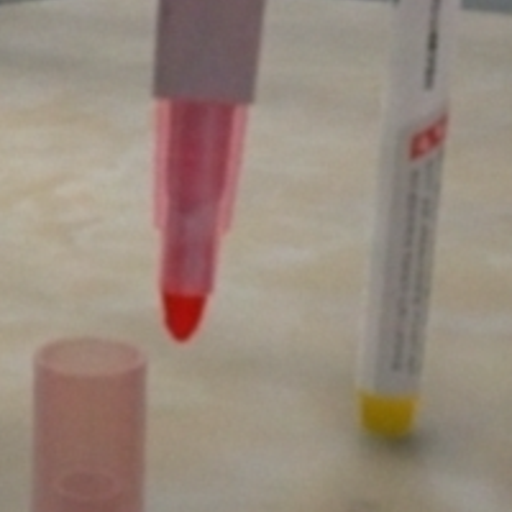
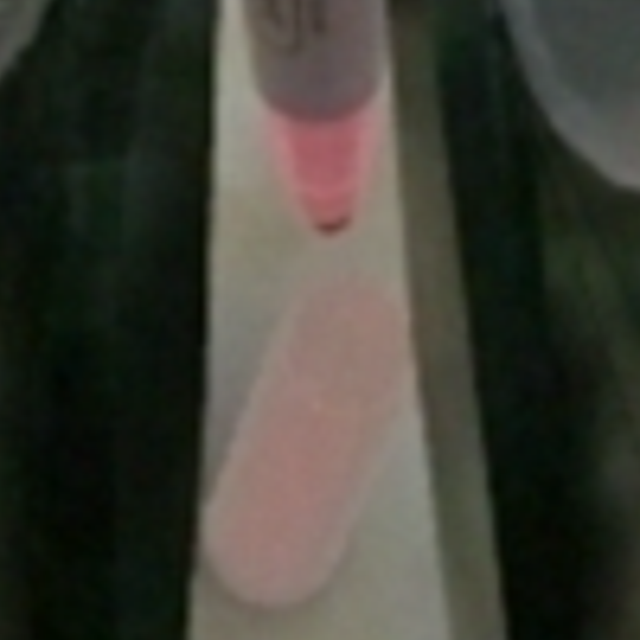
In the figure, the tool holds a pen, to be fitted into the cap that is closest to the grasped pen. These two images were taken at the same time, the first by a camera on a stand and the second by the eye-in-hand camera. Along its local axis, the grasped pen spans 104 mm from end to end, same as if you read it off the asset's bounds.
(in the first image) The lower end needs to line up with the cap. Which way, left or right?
Left
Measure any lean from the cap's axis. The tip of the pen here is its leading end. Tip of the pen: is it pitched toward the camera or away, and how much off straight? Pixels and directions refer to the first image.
Toward, 12°
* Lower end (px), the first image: (180, 342)
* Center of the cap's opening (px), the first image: (90, 354)
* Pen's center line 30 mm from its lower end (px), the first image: (205, 66)
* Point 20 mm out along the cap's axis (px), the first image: (93, 178)
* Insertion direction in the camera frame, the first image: [-0.01, 0.94, 0.35]
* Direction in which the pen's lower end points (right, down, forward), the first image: [-0.08, 0.99, 0.15]
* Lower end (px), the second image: (329, 225)
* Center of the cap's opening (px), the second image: (350, 344)
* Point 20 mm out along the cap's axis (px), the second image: (397, 230)
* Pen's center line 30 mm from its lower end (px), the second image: (316, 38)
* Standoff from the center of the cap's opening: 1.9 mm
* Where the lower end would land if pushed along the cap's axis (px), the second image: (325, 235)
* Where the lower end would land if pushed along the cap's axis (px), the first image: (179, 358)
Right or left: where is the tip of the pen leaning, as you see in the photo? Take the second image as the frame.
right
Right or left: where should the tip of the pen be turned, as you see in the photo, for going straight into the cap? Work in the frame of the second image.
left
